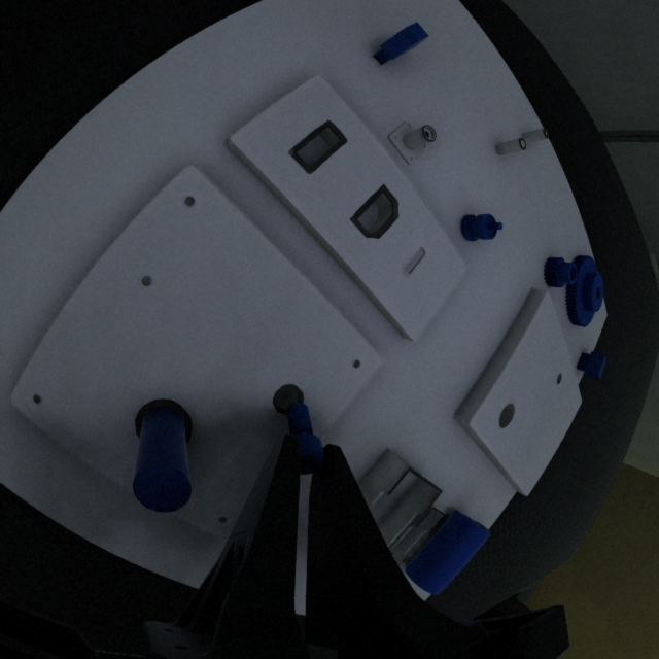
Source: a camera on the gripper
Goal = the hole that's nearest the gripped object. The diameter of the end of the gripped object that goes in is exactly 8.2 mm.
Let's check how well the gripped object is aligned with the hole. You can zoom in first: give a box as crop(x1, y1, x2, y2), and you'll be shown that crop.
crop(240, 340, 350, 450)
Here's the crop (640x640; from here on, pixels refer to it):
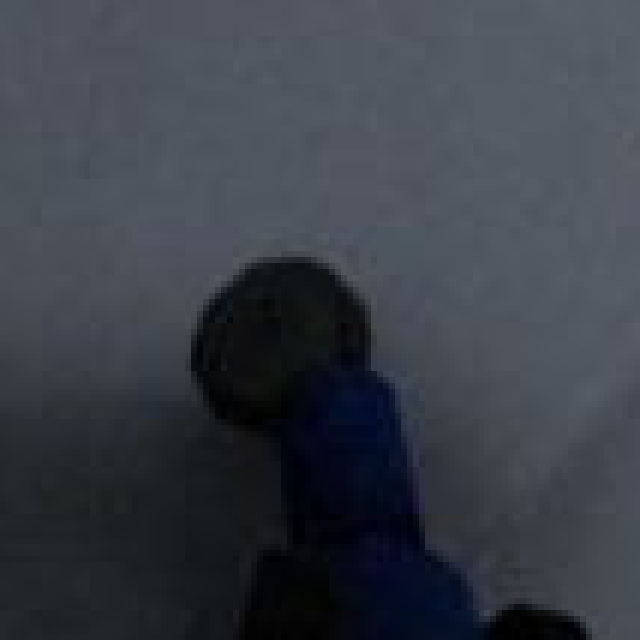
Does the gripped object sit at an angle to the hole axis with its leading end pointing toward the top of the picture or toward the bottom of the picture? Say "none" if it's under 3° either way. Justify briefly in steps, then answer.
Leading end at [335, 407]
20 mm back along its center line: [367, 615]
If it were straight, that would be at [452, 534]
The difference has a component of 75.3 px toward the bottom of the picture
At about 14.69 px/mm, that's 75.3 / 14.69 = 5.1 mm
Its tail end leans asin(5.1 / 20) = 15° that way, so its leading end points toward the top of the picture
Final answer: Up
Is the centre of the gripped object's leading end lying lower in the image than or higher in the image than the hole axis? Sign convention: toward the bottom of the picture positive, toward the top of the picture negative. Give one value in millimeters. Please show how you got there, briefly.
Leading end at [335, 407], hole at [282, 350]
Gap along the axis ≈ 2.6 mm
Pushed straight in, it lands at [322, 392]
Its miss has a component of 48.8 px toward the bottom of the picture
Scale that way ≈ 13.52 px/mm
Offset = 48.8 / 13.52 = 3.6 mm
Final answer: 3.6
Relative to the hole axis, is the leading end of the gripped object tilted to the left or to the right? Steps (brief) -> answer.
Leading end at [335, 407]
20 mm back along its center line: [367, 615]
If it were straight, that would be at [452, 534]
The difference has a component of 80.8 px to the left
At about 16.18 px/mm, that's 80.8 / 16.18 = 5.0 mm
Its tail end leans asin(5.0 / 20) = 14° that way, so its leading end points to the right
Final answer: Right
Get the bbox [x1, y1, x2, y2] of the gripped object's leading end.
[274, 358, 396, 453]
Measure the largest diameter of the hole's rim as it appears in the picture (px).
130
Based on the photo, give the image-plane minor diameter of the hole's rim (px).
115
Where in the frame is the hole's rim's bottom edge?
[285, 410]
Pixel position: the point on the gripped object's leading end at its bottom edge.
[335, 454]
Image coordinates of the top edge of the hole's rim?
[280, 288]
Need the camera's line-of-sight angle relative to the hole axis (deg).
28
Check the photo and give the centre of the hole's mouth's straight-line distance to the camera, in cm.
13.2 cm
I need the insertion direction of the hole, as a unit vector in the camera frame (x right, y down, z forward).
[-0.42, -0.16, 0.89]
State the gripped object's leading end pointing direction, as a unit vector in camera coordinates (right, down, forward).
[-0.17, -0.42, 0.89]
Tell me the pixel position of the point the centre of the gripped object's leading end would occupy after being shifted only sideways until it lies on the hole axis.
[295, 363]
